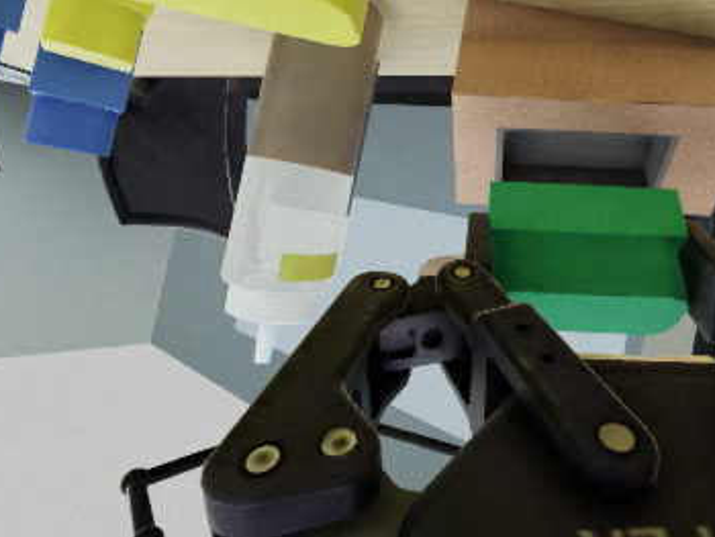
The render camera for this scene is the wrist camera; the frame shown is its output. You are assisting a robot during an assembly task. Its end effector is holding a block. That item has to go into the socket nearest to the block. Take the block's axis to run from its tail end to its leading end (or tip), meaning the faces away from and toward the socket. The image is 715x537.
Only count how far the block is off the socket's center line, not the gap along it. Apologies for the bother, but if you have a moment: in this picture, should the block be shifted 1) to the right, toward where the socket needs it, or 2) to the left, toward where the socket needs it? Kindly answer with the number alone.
1
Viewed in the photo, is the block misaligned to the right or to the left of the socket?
Left
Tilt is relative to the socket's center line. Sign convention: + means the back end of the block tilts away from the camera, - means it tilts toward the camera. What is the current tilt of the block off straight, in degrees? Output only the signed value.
+6
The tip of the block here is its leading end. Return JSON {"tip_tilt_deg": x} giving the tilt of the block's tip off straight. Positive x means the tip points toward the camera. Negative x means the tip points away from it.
{"tip_tilt_deg": 6}
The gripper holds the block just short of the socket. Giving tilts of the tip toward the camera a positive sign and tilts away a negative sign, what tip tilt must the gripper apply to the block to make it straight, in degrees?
-6°
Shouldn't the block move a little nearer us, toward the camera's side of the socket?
No
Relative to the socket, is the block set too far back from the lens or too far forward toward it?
Too far forward toward the lens, 7.3 mm.
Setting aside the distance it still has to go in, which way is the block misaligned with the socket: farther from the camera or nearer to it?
Nearer
